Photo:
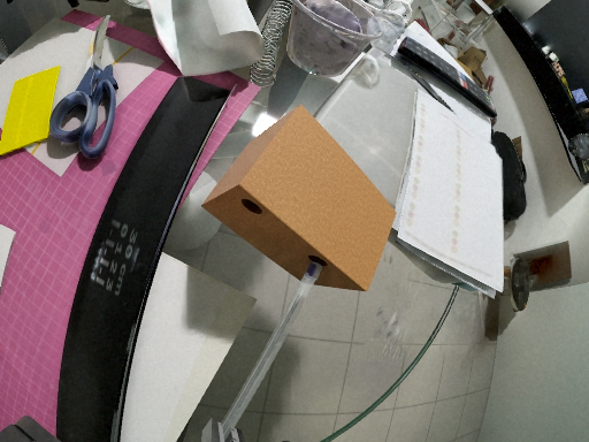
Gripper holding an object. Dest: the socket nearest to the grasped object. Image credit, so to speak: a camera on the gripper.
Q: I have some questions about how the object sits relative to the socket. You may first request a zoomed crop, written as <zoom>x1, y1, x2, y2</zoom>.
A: <zoom>250, 200, 370, 320</zoom>
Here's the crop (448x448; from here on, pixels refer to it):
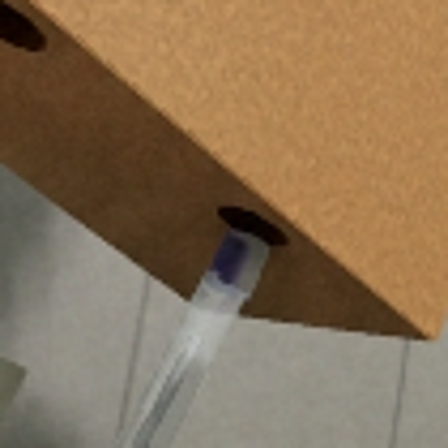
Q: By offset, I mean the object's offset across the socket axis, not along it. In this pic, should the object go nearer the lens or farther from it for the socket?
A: Nearer
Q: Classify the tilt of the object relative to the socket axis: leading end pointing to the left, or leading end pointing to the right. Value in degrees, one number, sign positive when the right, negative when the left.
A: 0
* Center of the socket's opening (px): (253, 226)
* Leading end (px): (248, 239)
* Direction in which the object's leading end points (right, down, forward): [0.45, -0.79, 0.42]
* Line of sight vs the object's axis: 71°
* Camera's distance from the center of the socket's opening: 15.5 cm
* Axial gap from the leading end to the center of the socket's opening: 0.0 mm
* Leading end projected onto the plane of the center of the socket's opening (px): (248, 239)
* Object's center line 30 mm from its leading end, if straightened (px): (164, 407)
